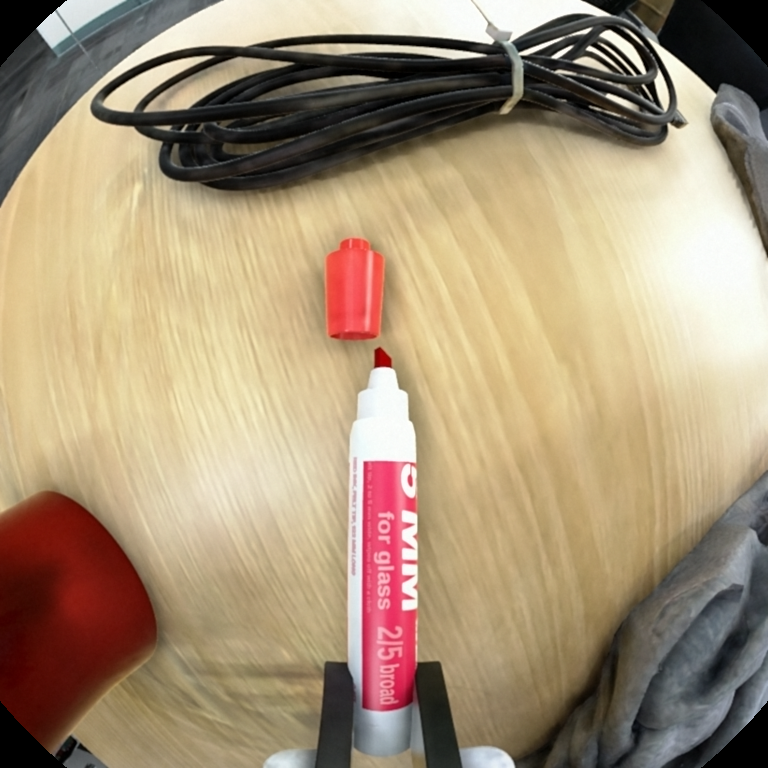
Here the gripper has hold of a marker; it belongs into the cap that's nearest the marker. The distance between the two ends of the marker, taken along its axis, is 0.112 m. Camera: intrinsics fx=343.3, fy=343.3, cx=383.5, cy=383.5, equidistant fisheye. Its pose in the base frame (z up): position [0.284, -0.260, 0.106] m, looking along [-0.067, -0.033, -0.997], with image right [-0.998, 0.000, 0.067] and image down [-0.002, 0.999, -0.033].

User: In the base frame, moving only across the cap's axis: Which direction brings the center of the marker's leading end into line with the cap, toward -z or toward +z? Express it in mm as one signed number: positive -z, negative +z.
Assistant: 4.1
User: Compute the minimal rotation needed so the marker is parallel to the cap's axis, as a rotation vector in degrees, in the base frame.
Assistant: [-16, 0, 1]
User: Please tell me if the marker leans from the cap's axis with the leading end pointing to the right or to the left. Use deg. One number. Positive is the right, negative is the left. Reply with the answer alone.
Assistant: 1
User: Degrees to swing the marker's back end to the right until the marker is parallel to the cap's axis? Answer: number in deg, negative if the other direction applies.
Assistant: 1
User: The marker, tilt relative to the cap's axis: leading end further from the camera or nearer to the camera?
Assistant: Further
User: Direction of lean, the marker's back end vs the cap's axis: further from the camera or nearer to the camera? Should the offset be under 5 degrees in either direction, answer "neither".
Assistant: Nearer
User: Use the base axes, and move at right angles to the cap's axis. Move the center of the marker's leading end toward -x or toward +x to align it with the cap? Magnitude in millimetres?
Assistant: 7.6 mm +x
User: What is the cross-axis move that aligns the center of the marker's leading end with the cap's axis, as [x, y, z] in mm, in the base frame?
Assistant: [7.6, 0.0, -4.1]
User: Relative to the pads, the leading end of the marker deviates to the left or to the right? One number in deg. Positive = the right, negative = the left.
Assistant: -1
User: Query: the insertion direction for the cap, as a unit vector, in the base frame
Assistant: [0.00, -1.00, 0.00]
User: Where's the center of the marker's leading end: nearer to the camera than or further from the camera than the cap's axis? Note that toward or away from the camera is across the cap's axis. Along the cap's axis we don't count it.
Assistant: Nearer
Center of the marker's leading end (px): [380, 349]
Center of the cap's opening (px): [353, 336]
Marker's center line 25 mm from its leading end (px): [380, 440]
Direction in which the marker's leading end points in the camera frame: [0.00, -0.95, 0.32]
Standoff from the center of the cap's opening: 4.3 mm
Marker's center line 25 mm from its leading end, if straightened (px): [380, 441]
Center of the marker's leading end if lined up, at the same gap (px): [353, 350]
